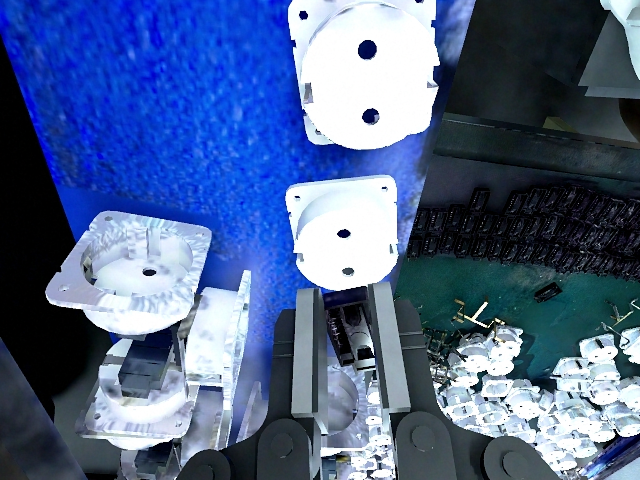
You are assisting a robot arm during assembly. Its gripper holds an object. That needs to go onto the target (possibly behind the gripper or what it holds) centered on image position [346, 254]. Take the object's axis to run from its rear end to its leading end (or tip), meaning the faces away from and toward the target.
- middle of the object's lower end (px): (355,324)
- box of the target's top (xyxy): [294, 210, 397, 291]
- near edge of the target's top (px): (342,210)
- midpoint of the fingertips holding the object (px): (346,319)
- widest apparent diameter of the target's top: 104 px
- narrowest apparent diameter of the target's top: 81 px
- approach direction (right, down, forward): [0.01, -0.60, 0.80]
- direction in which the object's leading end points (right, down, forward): [0.04, -0.54, 0.84]
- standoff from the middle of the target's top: 26 mm
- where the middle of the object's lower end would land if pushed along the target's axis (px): (351,275)
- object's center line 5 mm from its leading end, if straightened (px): (356,335)
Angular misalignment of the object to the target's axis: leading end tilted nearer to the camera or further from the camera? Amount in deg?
4.9° further
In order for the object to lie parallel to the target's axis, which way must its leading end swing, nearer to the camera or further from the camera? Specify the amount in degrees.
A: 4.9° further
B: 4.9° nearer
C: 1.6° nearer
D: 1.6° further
B
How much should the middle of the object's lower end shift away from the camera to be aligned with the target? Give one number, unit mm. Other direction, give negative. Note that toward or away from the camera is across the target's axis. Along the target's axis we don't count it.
-12
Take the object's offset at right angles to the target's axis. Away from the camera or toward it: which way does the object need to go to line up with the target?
toward
